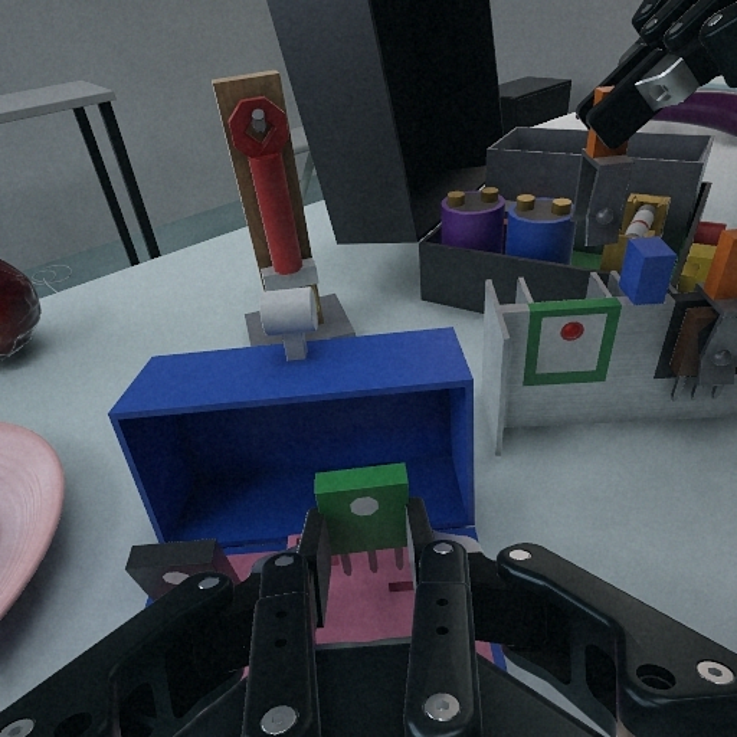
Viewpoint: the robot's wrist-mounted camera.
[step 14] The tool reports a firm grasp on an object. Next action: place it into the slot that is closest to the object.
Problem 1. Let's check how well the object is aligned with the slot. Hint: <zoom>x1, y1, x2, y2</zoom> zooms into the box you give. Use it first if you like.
<zoom>250, 360, 530, 640</zoom>
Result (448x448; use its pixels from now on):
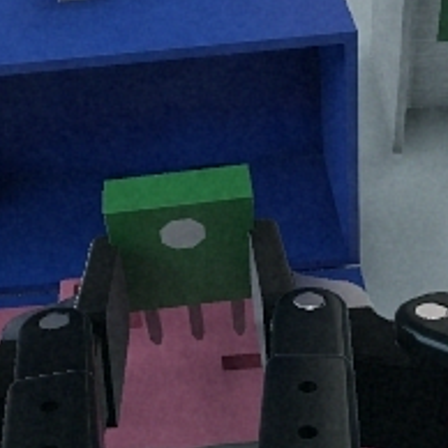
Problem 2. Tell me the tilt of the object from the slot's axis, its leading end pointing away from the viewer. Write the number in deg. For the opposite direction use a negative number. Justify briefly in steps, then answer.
If it were straight, the object would be seen about 32° from end-on
It's seen about 32° from end-on
Its rear end leans 32 - 32 = 0°
Final answer: 0
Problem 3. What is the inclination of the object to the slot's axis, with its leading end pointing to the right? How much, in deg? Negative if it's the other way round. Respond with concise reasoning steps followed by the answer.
Leading end at (199, 338)
50 mm back along its center line: (178, 201)
If it were straight, that would be at (177, 203)
The difference has a component of 2.0 px to the right
At about 4.88 px/mm, that's 2.0 / 4.88 = 0.4 mm
Its rear end leans asin(0.4 / 50) = 0° that way
Final answer: 0
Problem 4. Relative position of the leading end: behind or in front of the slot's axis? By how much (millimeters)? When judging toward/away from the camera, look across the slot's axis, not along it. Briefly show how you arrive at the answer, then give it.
Leading end at (199, 338), slot at (272, 359)
Gap along the axis ≈ 8.0 mm
Pushed straight in, it lands at (202, 356)
Its miss has a component of 10.7 px away from the viewer
Scale that way ≈ 3.79 px/mm
Offset = 10.7 / 3.79 = 2.8 mm
Final answer: behind, 2.8 mm
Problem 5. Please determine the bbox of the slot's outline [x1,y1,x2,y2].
[222, 348, 323, 371]
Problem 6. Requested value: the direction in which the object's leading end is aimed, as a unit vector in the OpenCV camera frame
[0.09, 0.80, 0.60]
